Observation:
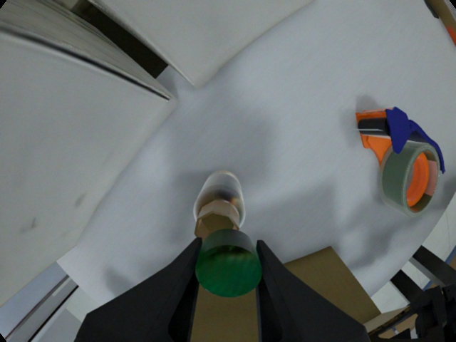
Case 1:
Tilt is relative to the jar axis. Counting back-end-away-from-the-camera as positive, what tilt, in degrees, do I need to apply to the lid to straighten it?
7 degrees

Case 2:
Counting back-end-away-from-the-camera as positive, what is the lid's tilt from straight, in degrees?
-7 degrees

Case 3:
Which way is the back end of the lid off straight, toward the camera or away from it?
Toward the camera, by 7°.

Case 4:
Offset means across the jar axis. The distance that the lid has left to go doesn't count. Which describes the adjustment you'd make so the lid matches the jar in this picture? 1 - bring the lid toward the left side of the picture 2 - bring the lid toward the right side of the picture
1

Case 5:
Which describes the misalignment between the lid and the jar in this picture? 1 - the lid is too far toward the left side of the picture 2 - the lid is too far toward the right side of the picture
2

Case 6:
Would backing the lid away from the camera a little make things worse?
Yes

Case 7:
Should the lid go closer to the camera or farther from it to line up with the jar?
Closer

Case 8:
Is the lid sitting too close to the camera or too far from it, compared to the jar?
Too far
